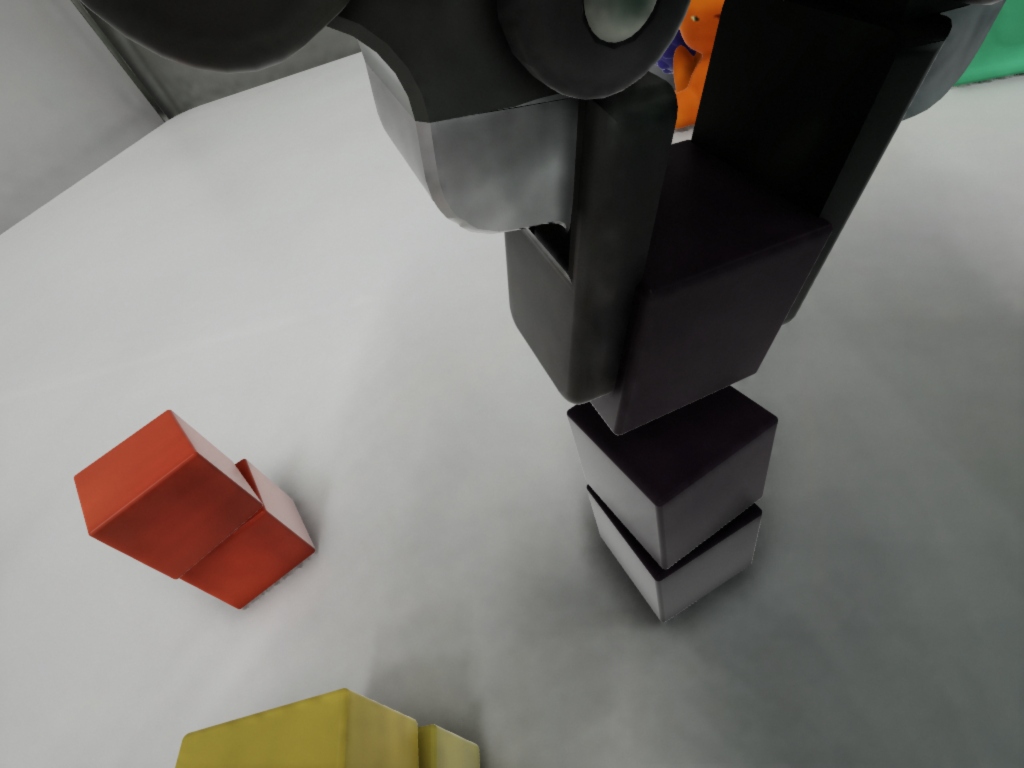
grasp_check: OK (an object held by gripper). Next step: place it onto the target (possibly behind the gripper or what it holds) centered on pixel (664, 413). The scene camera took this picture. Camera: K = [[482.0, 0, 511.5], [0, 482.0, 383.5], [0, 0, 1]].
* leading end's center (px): (638, 349)
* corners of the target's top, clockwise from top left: (563, 410), (669, 341), (782, 416), (658, 507)
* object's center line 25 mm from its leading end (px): (672, 205)
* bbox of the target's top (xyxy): [563, 341, 782, 507]
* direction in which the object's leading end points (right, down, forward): [0.04, 0.64, 0.77]
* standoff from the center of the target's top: 13.7 mm
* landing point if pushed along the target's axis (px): (644, 404)
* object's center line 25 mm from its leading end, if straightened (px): (622, 204)

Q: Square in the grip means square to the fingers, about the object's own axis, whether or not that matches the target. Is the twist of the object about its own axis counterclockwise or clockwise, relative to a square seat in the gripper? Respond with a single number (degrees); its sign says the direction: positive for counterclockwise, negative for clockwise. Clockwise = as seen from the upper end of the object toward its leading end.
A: 1.4

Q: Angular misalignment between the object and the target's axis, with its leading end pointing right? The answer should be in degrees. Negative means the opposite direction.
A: -13.2

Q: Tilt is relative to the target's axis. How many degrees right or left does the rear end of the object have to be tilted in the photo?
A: 13.2° left.

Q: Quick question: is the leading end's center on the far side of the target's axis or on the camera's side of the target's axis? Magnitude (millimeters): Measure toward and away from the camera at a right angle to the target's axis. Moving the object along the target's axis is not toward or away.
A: far side, 2.4 mm

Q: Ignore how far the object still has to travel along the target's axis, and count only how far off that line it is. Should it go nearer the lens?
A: Yes

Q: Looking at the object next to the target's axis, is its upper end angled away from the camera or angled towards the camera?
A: towards

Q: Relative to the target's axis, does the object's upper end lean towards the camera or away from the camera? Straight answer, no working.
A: towards

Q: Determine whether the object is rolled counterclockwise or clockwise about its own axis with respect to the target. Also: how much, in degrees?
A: clockwise, 5.1 deg

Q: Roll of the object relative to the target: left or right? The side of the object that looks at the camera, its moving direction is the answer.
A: left
